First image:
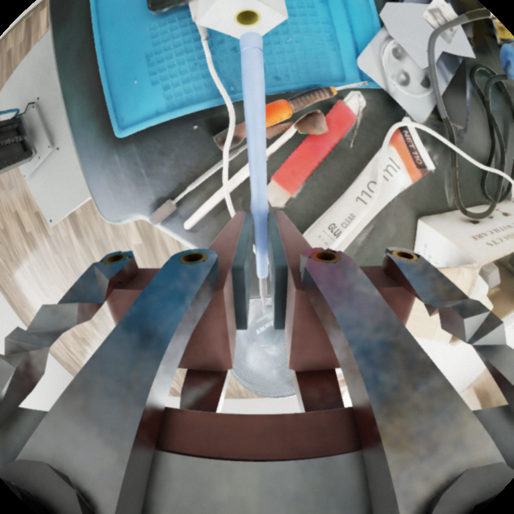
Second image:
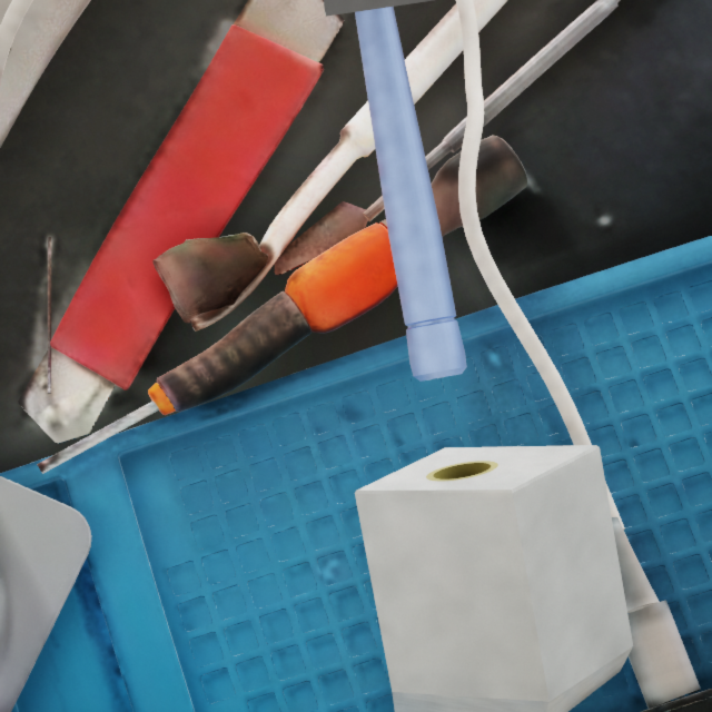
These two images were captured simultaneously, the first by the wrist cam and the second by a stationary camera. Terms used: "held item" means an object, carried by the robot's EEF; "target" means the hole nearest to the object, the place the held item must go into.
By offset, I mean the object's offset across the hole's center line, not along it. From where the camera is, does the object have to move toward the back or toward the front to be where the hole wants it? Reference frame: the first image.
back
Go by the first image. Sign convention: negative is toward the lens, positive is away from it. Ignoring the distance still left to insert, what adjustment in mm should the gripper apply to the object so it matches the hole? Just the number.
3.2
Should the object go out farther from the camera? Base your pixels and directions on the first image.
Yes
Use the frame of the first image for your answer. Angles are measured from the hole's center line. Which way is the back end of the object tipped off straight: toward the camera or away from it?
The back end is tipped away from the camera.
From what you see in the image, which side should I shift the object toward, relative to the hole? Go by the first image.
The left
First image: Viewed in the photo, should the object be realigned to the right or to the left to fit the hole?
Left
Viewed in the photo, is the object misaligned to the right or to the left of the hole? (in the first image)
Right
